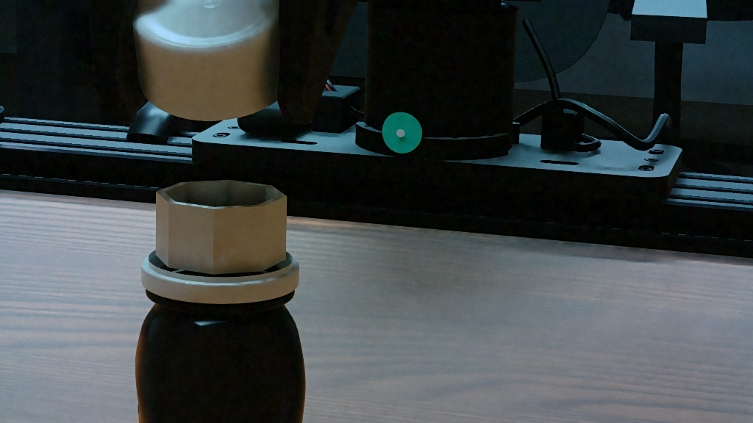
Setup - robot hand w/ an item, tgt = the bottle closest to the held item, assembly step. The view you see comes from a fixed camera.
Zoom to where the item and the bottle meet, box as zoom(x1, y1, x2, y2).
zoom(70, 0, 360, 290)
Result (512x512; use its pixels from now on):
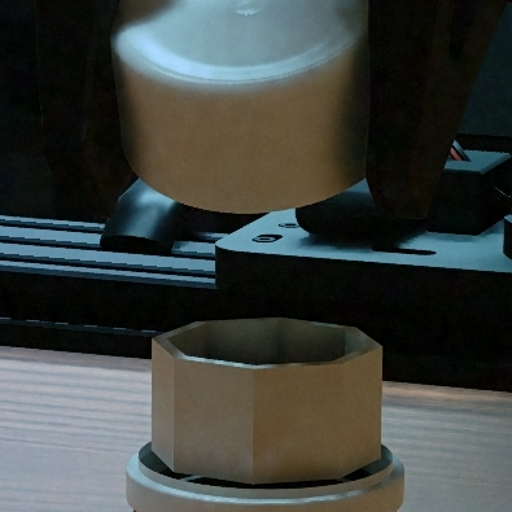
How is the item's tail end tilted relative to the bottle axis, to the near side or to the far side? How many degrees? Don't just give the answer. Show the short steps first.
If it were straight, the item would be seen about 81° from end-on
It's seen about 54° from end-on
Its tail end leans 81 - 54 = 27° to the near side, so its bottom points to the far side
Answer: near side, 27°
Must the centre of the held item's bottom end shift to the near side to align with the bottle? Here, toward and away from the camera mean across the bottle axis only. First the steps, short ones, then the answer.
Bottom at (262, 127), bottle at (267, 342)
Gap along the axis ≈ 22.2 mm
Pushed straight on, it lands at (260, 331)
Its miss has a component of 10.5 px to the far side
Scale that way ≈ 2.09 px/mm
Offset = 10.5 / 2.09 = 5.0 mm
Answer: yes
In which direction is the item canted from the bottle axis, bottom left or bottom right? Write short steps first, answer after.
Bottom at (262, 127)
10 mm back along its center line: (253, 51)
If it were straight, that would be at (263, 34)
The difference has a component of 9.9 px left
At about 9.56 px/mm, that's 9.9 / 9.56 = 1.0 mm
Its tail end leans asin(1.0 / 10) = 6° that way, so its bottom points right
Answer: right
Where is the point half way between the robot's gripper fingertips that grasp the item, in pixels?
(241, 157)
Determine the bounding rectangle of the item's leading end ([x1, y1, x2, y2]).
[122, 45, 401, 215]
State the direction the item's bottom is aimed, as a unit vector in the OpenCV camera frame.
[0.04, 0.75, 0.66]
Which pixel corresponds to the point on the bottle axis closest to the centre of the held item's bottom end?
(269, 135)
